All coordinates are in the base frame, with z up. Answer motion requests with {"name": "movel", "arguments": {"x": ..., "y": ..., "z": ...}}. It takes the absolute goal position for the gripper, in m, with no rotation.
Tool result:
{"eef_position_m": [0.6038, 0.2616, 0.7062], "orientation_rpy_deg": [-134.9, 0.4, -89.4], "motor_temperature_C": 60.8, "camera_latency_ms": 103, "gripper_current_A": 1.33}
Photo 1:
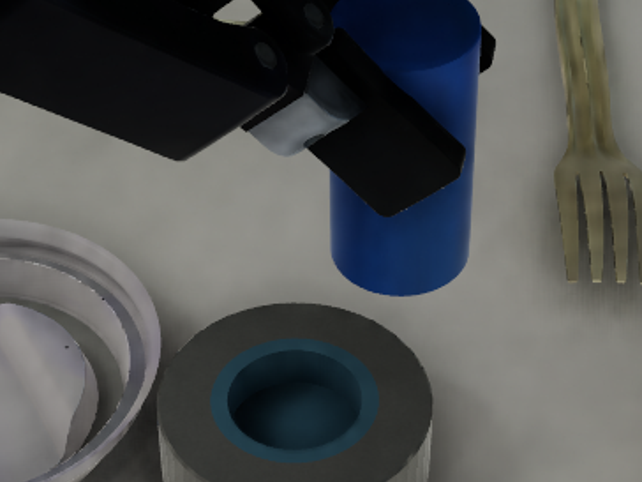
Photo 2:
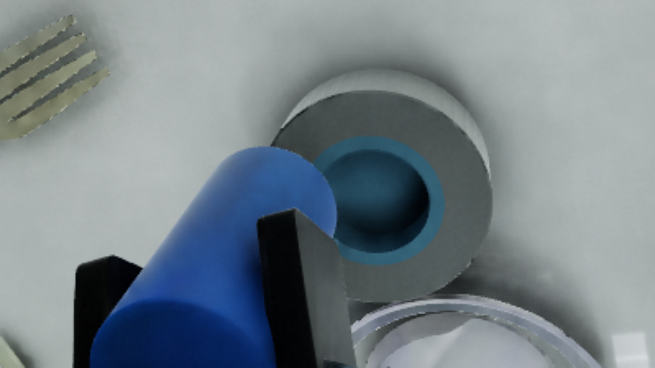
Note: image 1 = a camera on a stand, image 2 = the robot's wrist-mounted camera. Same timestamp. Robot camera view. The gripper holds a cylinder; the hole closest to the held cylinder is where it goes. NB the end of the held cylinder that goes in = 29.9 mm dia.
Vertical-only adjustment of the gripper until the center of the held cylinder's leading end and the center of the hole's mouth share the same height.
{"name": "movel", "arguments": {"x": 0.6038, "y": 0.2616, "z": 0.6668}}

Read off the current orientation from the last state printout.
[-134.9, 0.4, -89.4]

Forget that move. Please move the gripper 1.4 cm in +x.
{"name": "movel", "arguments": {"x": 0.6178, "y": 0.2616, "z": 0.7062}}
